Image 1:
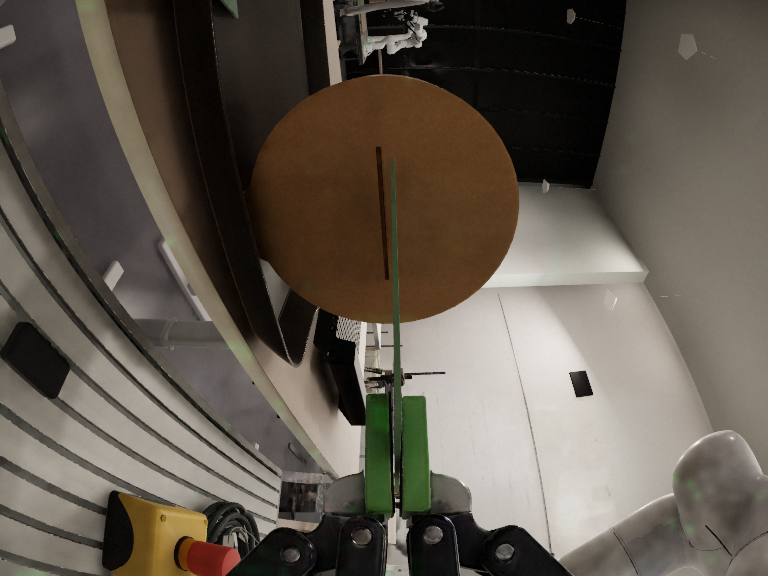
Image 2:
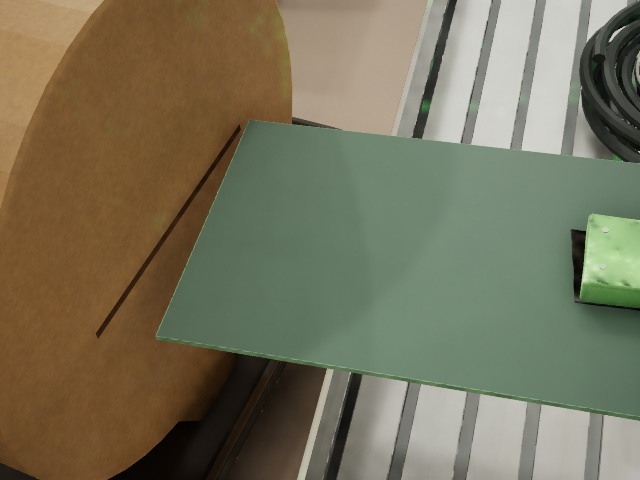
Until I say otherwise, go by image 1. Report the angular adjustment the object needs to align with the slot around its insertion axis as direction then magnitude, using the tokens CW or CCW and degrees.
CCW 2.0

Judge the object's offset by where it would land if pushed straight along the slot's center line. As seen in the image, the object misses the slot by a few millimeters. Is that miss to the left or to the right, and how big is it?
To the right, 6 mm

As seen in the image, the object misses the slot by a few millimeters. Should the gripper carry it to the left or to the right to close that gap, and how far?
To the left, 6 mm

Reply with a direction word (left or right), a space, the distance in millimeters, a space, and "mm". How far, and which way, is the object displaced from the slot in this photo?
right 6 mm

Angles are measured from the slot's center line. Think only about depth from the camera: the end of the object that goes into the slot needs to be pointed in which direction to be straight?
Away from the camera

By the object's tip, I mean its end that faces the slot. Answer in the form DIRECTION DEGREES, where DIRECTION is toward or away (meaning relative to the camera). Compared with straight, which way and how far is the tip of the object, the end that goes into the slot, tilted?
toward 10.3

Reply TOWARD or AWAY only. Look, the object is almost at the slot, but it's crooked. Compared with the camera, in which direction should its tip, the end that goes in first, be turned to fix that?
AWAY
